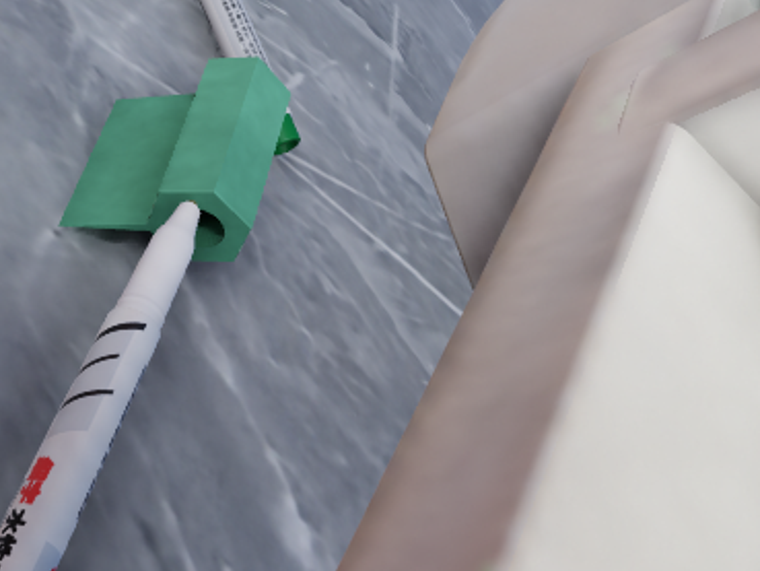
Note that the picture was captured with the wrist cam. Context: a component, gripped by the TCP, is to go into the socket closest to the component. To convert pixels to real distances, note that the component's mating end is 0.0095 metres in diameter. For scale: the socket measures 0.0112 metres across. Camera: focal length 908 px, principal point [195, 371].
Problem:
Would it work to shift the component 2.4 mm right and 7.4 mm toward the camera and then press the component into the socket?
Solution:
No. That move goes the wrong way. Swing the component's tail end 5° right, pivoting on its leading end. Move the component 2.4 mm right and 7.4 mm away from the camera. Then guide it straight in.
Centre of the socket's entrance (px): [197, 228]
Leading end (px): [193, 201]
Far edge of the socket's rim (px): [191, 245]
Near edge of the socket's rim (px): [203, 210]
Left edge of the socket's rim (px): [170, 219]
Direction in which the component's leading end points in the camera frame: [0.32, -0.77, 0.55]
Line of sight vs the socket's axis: 49°

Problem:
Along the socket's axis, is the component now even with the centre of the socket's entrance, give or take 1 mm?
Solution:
Yes
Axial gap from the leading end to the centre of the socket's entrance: 0.4 mm
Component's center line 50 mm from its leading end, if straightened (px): [119, 417]
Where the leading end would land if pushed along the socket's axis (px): [194, 200]
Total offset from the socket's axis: 7.8 mm
